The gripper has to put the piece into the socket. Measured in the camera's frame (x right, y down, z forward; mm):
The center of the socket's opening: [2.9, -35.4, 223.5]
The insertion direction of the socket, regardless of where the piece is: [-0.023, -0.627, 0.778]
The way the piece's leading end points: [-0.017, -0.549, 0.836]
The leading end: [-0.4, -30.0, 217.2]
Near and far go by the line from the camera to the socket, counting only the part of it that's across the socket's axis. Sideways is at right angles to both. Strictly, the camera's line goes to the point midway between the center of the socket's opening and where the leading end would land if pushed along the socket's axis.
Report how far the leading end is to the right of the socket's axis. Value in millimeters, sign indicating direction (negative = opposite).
-3.5
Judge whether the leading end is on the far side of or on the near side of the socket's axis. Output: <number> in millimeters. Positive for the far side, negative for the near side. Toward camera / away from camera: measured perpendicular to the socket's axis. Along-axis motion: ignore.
0.0
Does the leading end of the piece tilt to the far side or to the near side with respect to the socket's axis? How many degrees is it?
6 degrees to the far side
